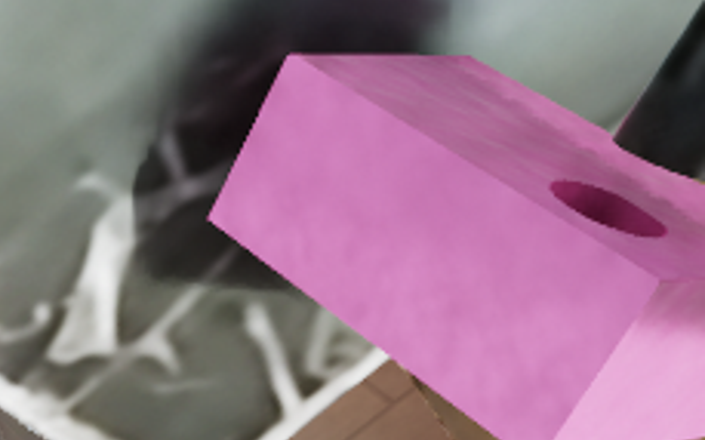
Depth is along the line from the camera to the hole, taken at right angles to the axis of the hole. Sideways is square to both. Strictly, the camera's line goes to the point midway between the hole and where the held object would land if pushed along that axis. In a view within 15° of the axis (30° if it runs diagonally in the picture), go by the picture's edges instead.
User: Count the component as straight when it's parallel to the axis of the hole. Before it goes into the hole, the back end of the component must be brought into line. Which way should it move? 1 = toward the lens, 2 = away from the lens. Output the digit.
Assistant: 1
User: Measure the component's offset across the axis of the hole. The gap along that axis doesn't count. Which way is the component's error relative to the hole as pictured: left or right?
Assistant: Right
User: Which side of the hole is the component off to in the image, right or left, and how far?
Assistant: Right, 3.0 mm
